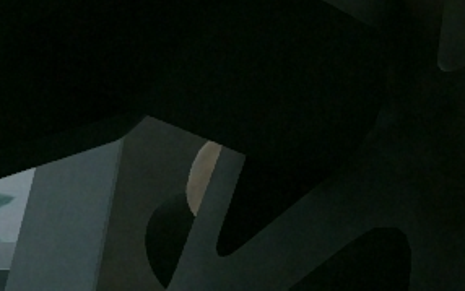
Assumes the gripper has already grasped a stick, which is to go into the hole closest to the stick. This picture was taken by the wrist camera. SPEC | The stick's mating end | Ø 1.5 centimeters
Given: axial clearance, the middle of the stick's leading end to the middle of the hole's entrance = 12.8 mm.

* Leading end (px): (217, 198)
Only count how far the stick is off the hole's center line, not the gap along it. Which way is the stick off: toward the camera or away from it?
Toward the camera, 3 mm.
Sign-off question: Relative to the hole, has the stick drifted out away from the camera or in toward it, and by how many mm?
In toward the camera, 3 mm
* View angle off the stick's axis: 42°
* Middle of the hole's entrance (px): (202, 249)
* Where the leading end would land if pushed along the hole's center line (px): (169, 236)
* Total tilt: 1°
